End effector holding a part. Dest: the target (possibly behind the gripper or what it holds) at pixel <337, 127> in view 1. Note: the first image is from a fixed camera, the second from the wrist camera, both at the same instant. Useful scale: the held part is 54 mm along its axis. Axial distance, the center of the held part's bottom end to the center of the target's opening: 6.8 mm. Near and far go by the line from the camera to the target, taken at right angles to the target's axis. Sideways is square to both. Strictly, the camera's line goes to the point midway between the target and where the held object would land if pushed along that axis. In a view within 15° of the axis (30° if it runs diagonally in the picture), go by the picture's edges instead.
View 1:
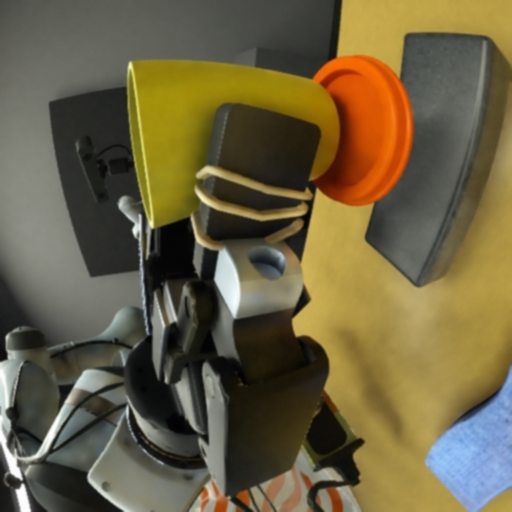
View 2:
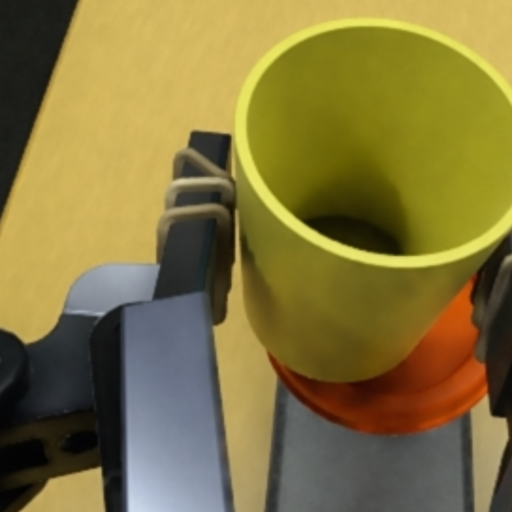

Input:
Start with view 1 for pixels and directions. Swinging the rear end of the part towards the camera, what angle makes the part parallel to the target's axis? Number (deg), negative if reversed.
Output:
-9
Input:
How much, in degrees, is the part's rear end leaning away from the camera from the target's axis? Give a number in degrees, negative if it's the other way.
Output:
-9
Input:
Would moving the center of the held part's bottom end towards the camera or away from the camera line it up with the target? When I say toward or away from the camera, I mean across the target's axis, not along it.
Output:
towards
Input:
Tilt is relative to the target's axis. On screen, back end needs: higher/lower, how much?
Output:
Higher, 3°
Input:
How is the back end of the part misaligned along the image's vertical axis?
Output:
Tilted down
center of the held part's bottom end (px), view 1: (302, 129)
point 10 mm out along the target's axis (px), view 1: (310, 124)
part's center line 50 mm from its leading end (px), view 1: (149, 143)
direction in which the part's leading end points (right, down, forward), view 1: [0.87, -0.27, 0.41]
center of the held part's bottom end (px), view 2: (336, 295)
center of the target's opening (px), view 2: (388, 300)
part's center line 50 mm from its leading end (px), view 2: (384, 145)
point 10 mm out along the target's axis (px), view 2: (389, 275)
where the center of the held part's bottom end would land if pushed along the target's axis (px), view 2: (336, 312)
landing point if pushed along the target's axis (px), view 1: (318, 130)
